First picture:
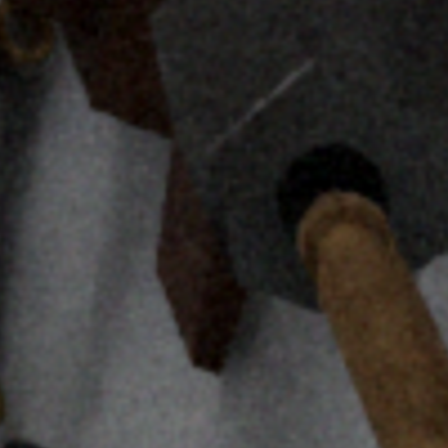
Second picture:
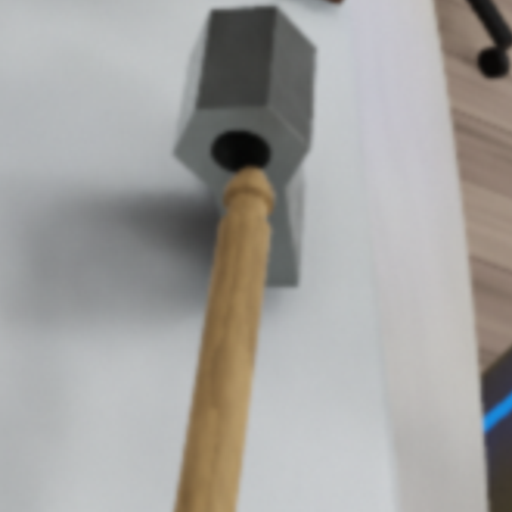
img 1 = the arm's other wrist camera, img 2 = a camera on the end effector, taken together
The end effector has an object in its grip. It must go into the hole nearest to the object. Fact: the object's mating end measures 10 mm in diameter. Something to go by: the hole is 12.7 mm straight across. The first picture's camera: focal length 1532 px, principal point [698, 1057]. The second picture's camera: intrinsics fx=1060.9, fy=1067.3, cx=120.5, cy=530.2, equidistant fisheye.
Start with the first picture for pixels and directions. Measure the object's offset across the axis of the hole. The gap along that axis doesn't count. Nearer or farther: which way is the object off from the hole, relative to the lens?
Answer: Nearer

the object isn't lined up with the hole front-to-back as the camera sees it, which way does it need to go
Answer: back, away from the camera

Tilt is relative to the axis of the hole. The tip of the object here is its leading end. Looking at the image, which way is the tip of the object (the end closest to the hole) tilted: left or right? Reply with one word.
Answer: right

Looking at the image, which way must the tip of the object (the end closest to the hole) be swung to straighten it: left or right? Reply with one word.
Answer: left
